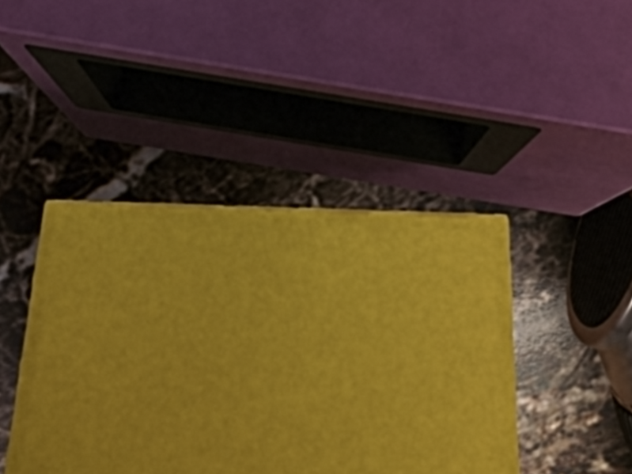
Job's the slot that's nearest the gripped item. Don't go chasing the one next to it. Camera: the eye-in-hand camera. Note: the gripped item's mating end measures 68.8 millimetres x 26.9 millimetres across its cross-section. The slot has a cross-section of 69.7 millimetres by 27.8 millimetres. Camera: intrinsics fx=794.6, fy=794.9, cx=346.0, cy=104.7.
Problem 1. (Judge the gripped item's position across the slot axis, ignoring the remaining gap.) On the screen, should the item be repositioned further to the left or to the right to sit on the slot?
It should be repositioned further to the left.

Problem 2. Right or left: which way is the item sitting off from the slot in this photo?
right

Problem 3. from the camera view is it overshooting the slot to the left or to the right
to the right

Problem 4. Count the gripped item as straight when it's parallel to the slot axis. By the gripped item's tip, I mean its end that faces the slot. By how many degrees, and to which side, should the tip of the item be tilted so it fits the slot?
7° to the right

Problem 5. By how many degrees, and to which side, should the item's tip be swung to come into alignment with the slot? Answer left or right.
7 degrees, right

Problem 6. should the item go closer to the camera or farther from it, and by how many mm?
farther from the camera, 9.3 mm
